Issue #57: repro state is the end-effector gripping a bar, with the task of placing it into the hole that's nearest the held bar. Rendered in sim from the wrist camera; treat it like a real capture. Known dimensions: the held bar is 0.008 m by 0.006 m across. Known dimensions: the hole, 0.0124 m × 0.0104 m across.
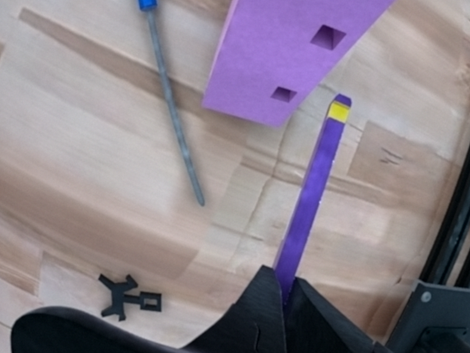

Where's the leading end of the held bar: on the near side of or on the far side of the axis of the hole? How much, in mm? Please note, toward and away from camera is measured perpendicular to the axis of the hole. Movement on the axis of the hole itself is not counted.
far side, 0.9 mm

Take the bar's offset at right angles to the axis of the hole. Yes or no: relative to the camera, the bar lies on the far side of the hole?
Yes

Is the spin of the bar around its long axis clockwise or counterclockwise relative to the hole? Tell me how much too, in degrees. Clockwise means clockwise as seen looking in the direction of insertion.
counterclockwise, 9°

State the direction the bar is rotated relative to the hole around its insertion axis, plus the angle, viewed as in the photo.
counterclockwise, 9°

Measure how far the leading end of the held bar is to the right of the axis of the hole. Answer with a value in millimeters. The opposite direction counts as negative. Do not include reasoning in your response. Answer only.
+6.4

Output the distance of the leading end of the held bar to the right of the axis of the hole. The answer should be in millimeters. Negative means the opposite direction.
+6.4

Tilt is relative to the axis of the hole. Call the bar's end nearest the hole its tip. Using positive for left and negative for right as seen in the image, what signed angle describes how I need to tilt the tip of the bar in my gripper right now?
14°

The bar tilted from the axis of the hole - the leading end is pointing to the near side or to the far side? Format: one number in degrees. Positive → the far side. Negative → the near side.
-1

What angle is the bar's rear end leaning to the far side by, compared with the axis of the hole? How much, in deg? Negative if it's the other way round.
+1

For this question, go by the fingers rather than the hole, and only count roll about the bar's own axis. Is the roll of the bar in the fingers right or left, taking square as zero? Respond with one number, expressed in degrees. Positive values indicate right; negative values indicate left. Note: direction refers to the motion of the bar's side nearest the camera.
-6

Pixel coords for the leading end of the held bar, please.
(342, 99)

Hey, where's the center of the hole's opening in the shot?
(327, 38)

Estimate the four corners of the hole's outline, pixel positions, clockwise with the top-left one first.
(322, 23), (347, 33), (332, 51), (308, 42)

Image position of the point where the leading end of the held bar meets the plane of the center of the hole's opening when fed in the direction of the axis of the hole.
(344, 40)
